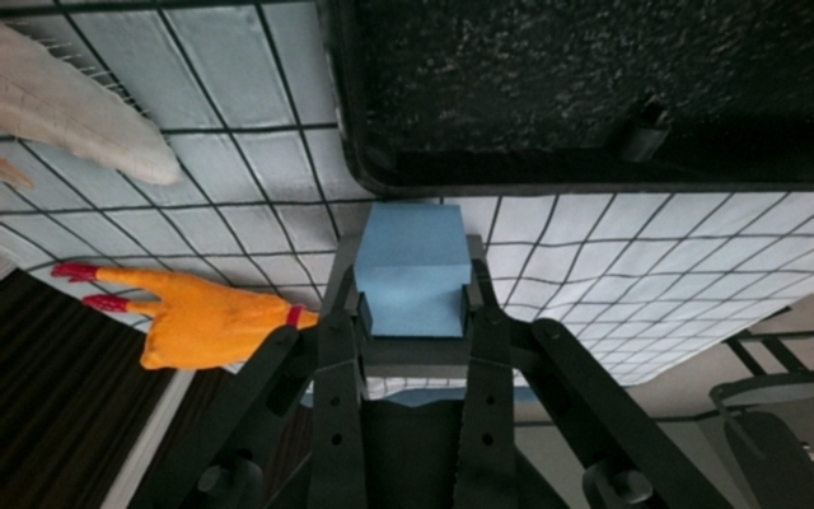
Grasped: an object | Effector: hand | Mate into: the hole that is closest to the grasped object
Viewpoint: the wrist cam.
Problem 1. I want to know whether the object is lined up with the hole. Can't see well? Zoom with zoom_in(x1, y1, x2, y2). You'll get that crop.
zoom_in(330, 200, 530, 400)
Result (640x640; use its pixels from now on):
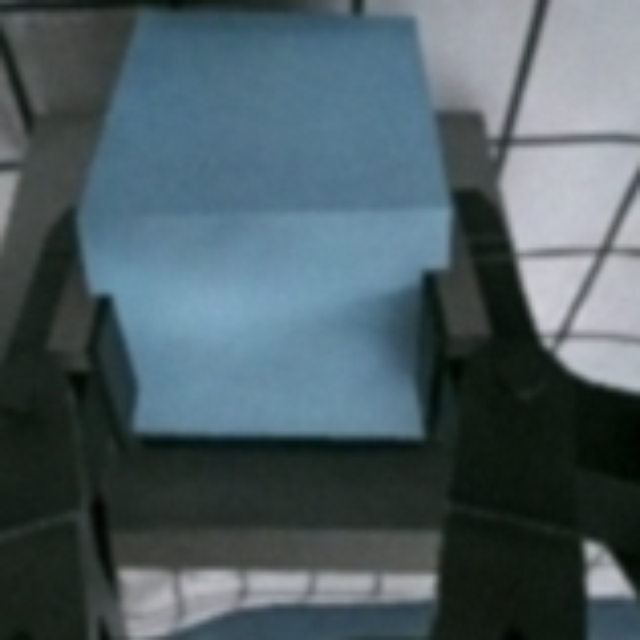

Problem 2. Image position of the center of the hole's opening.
x=279, y=315

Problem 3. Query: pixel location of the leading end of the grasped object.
x=278, y=310

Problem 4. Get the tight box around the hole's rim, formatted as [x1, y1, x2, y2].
[126, 207, 434, 453]

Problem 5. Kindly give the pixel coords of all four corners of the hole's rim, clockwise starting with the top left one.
x=157, y=207, x=402, y=208, x=434, y=453, x=126, y=448

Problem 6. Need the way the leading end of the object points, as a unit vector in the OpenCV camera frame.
[0.06, 0.76, 0.65]

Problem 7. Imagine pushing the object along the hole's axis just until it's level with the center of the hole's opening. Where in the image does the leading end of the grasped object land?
x=278, y=328

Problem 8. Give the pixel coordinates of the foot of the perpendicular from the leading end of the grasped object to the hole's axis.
x=279, y=298

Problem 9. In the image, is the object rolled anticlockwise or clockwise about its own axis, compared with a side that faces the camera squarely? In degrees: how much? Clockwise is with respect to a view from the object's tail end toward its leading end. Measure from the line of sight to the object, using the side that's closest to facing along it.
4° clockwise

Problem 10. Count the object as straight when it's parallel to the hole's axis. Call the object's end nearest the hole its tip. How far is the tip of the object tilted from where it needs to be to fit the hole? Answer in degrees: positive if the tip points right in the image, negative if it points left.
+2°

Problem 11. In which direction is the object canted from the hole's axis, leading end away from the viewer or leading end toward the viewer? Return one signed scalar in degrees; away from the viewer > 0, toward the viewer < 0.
-8

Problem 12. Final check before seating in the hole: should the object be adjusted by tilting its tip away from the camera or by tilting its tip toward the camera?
It should be adjusted by tilting its tip 8° away from the camera.

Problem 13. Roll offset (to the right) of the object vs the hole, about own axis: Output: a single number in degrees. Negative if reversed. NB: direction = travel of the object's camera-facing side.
-1

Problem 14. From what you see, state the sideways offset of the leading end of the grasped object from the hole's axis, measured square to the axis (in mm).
2.7
